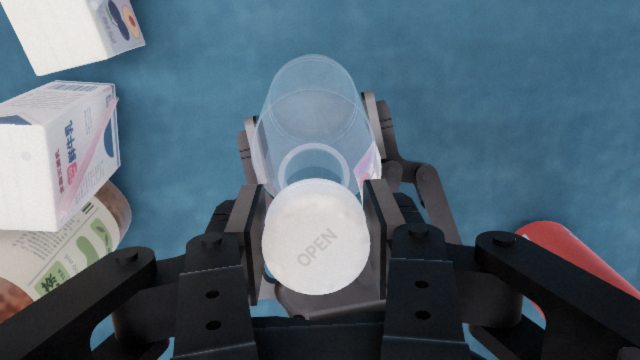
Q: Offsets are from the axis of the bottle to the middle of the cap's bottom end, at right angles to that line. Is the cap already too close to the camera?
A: Yes

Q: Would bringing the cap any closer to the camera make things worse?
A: Yes

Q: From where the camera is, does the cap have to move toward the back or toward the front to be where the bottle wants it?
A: back

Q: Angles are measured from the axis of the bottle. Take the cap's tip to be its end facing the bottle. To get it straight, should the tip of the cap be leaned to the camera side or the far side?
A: Lean it 6.6° to the camera side.

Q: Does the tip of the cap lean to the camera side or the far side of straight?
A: It leans to the far side, by 6.6°.
